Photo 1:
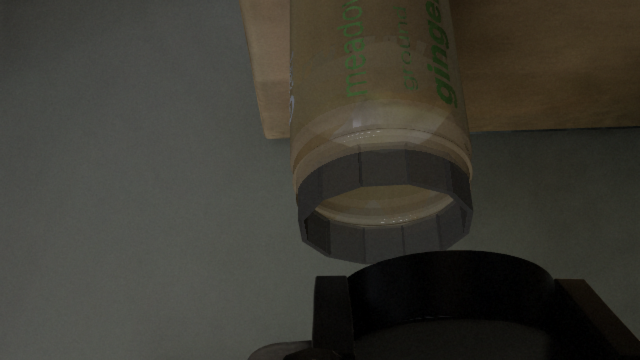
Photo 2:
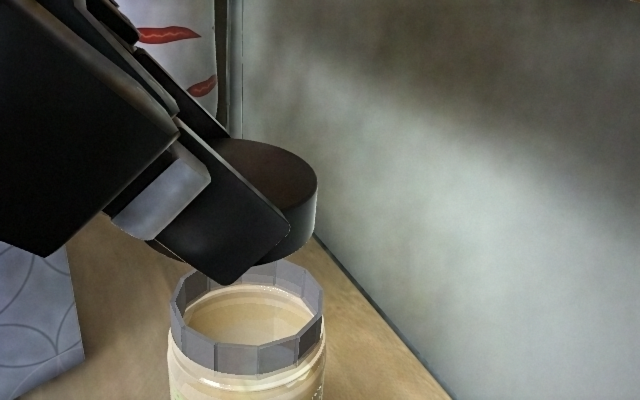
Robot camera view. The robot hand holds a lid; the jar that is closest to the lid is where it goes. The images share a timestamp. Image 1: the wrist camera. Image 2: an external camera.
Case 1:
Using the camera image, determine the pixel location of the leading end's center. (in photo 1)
[443, 295]
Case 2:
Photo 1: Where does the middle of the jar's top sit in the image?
[385, 226]
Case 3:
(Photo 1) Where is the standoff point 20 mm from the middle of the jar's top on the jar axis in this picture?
[390, 303]
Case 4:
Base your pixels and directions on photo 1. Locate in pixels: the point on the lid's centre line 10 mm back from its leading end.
[446, 337]
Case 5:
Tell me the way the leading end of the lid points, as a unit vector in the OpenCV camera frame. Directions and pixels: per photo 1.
[0.00, -0.86, 0.50]
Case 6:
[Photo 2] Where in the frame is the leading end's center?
[227, 217]
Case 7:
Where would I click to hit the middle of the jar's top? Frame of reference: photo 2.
[249, 295]
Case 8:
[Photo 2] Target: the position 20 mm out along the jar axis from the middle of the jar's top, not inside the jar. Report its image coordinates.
[250, 234]
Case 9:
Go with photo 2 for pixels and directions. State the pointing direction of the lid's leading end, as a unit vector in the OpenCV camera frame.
[-0.11, 0.88, 0.47]
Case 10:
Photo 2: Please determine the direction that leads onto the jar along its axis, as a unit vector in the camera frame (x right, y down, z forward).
[-0.08, 0.88, 0.46]
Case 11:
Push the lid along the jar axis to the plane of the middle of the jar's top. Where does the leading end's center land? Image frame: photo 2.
[227, 273]
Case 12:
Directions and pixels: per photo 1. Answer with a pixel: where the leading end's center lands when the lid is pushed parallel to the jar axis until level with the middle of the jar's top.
[435, 220]
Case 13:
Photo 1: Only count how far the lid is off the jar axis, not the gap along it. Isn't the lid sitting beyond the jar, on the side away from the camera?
No
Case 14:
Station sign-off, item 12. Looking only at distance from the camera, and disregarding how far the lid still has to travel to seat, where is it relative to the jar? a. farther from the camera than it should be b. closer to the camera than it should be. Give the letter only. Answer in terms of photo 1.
b
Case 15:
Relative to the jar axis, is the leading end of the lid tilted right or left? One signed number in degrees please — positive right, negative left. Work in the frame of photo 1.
1
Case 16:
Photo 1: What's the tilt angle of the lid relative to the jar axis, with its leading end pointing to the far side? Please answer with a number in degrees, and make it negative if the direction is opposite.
-1
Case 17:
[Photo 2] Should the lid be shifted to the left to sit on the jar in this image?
No
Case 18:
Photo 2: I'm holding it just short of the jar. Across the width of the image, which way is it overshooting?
To the left.
